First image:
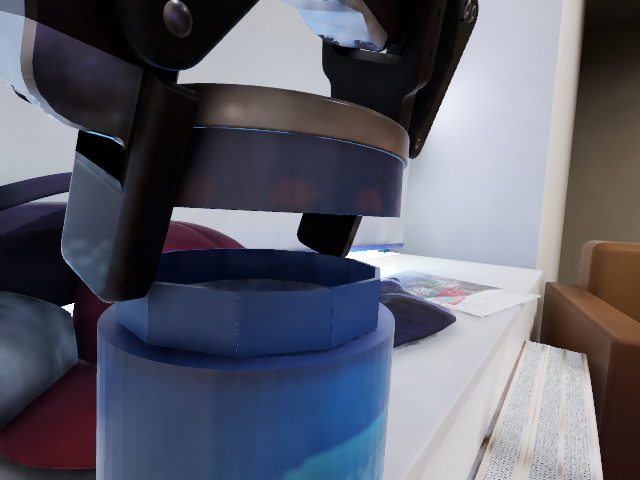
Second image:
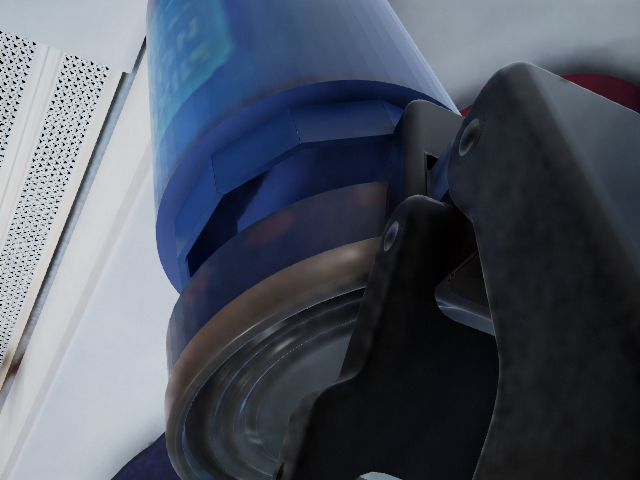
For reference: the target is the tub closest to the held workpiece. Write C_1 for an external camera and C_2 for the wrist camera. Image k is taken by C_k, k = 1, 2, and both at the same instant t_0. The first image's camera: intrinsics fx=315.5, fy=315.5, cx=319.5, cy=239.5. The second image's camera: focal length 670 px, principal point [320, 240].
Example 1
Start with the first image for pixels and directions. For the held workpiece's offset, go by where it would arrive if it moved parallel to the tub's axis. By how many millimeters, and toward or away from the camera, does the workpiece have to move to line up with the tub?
3.1 mm toward the camera.
